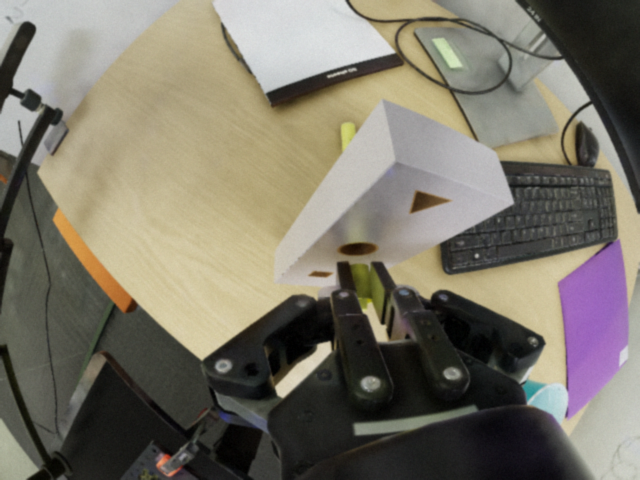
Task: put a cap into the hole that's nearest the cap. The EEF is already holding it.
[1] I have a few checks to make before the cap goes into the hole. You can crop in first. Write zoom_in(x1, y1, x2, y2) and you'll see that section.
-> zoom_in(310, 230, 410, 330)
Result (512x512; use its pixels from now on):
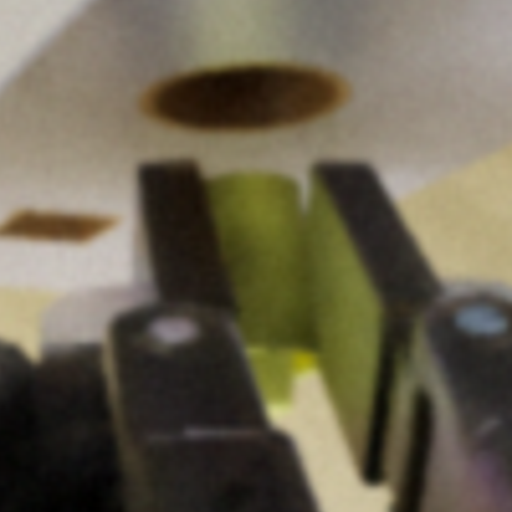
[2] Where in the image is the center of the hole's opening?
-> (244, 100)
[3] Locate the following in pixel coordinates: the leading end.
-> (243, 193)
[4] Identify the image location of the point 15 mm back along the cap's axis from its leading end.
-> (251, 308)
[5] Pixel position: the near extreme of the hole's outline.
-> (242, 67)
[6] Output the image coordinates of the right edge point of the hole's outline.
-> (338, 94)
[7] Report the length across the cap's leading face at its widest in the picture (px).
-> 118 px
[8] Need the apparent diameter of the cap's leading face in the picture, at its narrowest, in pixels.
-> 42 px
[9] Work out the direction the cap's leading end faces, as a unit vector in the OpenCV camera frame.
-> [-0.01, -0.89, 0.45]
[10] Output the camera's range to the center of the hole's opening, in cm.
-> 16.6 cm
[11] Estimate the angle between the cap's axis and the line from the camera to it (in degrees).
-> 69.5 degrees
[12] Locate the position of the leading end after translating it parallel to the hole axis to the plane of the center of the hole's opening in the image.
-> (240, 139)
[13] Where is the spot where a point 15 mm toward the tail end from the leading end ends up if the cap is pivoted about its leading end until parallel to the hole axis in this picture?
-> (249, 311)
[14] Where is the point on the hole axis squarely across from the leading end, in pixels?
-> (248, 157)
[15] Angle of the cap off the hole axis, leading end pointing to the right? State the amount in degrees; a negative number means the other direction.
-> -0.7
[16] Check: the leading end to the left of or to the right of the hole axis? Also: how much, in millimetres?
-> left, 0.8 mm
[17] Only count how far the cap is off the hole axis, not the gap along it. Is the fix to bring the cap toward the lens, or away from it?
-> Toward the lens, 15.1 mm.
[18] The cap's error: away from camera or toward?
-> Away from the camera.
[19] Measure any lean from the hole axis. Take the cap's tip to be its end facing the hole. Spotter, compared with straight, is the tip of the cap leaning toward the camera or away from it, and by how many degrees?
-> Away from the camera, 5.2°
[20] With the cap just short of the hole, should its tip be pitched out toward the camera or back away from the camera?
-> Out toward the camera
